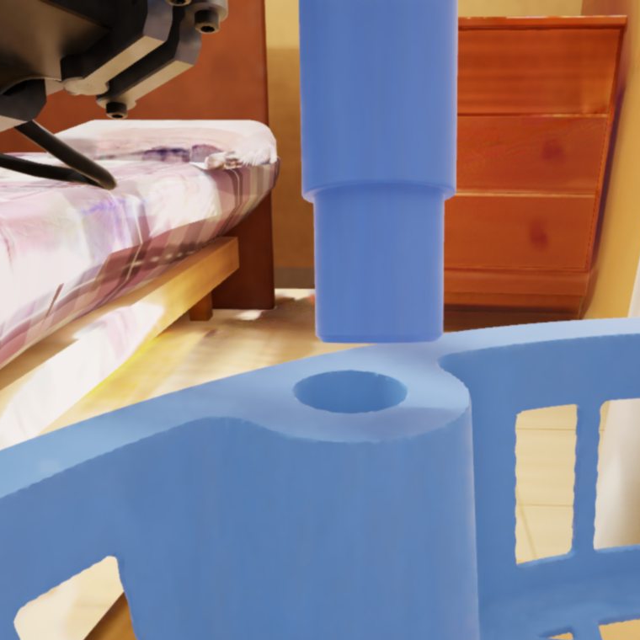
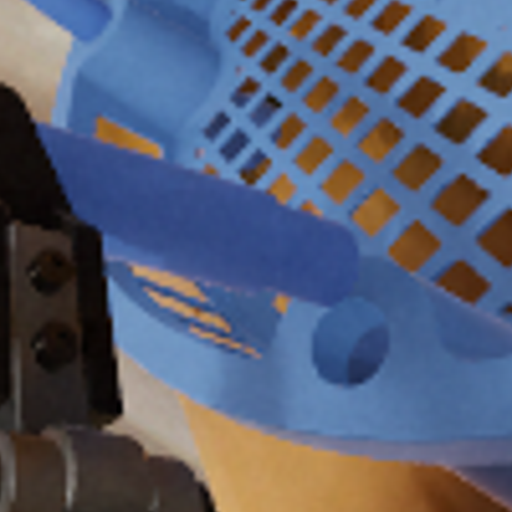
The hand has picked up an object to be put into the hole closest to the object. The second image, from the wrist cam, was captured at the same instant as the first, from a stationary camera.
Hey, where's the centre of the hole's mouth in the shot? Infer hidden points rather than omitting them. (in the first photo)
[350, 390]
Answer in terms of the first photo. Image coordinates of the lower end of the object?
[379, 341]
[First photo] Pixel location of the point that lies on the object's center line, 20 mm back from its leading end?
[378, 196]
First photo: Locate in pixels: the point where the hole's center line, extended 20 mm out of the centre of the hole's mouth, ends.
[351, 268]
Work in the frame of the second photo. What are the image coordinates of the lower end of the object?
[330, 263]
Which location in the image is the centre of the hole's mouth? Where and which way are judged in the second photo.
[348, 341]
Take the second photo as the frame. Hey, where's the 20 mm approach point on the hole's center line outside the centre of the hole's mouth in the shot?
[283, 297]
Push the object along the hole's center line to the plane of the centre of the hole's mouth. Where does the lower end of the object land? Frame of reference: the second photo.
[367, 289]
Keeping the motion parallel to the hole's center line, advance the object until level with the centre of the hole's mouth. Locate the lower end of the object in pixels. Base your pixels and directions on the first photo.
[376, 417]
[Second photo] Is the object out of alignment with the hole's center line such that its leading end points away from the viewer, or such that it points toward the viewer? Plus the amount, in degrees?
0°
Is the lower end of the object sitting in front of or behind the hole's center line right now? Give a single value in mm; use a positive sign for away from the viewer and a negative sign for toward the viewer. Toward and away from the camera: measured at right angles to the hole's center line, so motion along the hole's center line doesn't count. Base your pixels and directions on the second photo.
2.9
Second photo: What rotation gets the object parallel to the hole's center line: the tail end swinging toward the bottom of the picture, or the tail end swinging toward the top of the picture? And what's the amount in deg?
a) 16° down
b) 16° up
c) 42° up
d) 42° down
b
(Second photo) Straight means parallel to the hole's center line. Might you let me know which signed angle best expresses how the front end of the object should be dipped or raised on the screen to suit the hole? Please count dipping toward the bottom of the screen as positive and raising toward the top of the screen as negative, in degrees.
+16°
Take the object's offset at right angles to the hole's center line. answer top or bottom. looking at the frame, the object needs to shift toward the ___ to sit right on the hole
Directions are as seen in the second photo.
bottom
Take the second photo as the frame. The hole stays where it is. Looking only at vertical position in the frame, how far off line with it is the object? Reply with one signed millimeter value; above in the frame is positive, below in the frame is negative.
+11.5 mm
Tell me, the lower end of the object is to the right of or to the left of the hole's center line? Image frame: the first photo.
right
